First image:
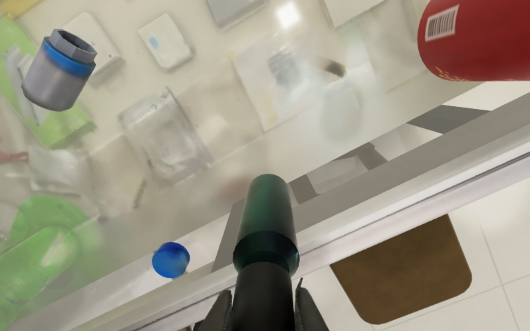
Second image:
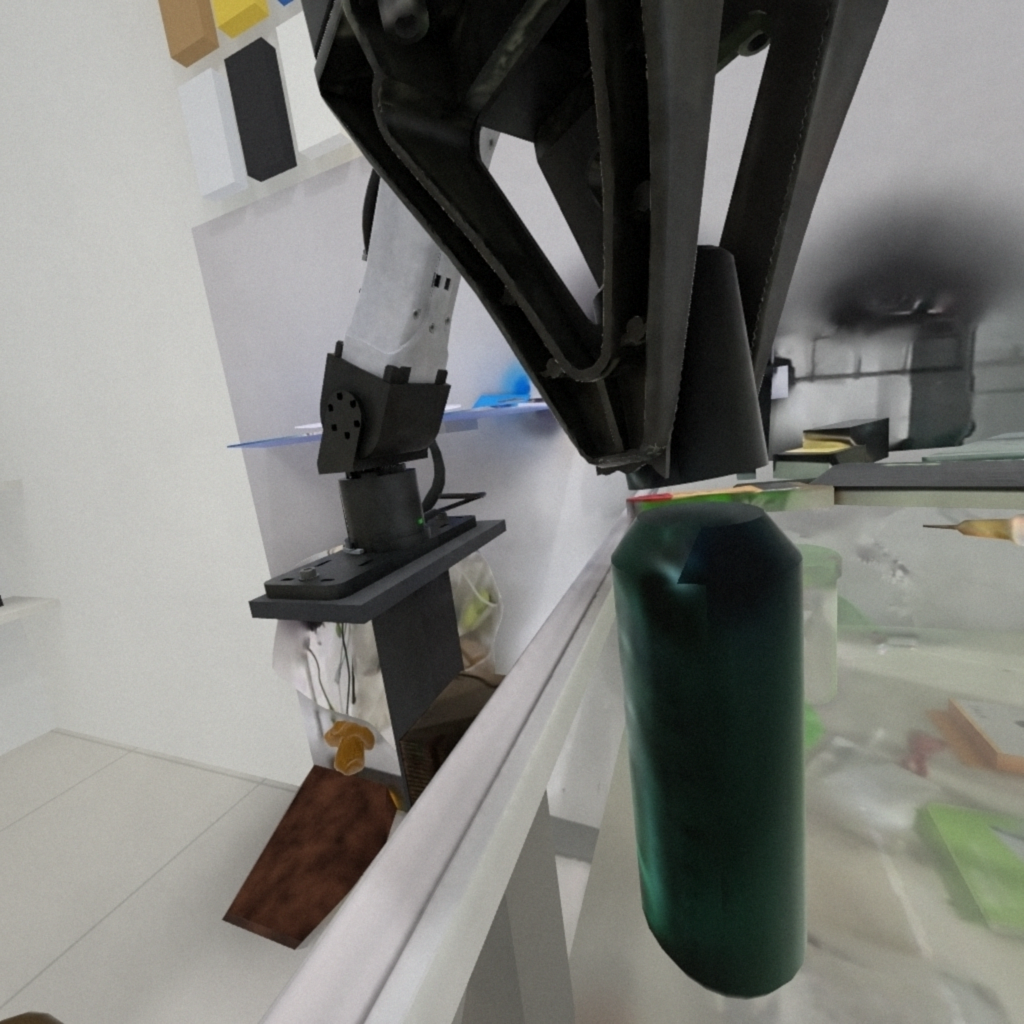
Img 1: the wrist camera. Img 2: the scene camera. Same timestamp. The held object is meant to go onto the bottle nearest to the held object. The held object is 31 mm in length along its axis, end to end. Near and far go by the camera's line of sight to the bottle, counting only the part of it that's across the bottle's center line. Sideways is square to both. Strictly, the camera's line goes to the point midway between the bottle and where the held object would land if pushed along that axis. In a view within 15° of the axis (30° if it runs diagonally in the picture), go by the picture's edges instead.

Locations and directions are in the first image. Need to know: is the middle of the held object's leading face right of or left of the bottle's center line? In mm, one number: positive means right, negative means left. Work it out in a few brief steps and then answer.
Leading end at [263, 282], bottle at [265, 270]
Gap along the axis ≈ 5.8 mm
Pushed straight on, it lands at [264, 271]
Its miss has a component of 1.2 px left
Scale that way ≈ 2.49 px/mm
Offset = 1.2 / 2.49 = 0.5 mm
Answer: -0.5
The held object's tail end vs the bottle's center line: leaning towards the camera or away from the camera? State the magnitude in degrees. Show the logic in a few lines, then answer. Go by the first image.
Leading end at [263, 282]
10 mm back along its center line: [263, 306]
If it were straight, that would be at [263, 303]
The difference has a component of 3.2 px away from the camera
At about 2.28 px/mm, that's 3.2 / 2.28 = 1.4 mm
Its tail end leans asin(1.4 / 10) = 8° that way, so its leading end points towards the camera
Answer: 8° away
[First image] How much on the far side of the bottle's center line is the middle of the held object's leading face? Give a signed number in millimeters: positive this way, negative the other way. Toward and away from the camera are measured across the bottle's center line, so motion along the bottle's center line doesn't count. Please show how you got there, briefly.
The first image: leading end at [263, 282], bottle at [265, 270]
The second image: leading end at [694, 476], bottle at [697, 513]
Let g be the gap along the axis, d the offset away from the first image's camera, and s the offset to the right in the first image
s ≈ -0.5 mm
In the first image it looks 4.1 mm out along the axis: 0.64 g + 0.77 d = 4.1
In the second image it looks 5.8 mm out along the axis: 0.98 g + 0.12 d - 0.18 s = 5.8
Solving: g = 5.8 mm, d = 0.5 mm
Answer: 0.5
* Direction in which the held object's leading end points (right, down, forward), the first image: [0.03, -0.43, 0.90]
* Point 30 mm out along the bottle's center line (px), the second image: [687, 316]
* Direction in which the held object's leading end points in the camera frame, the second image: [0.21, 0.98, 0.07]
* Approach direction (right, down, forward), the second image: [0.12, 0.98, 0.18]
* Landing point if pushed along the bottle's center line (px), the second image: [696, 512]
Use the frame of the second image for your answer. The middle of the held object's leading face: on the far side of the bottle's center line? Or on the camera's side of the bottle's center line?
Far side
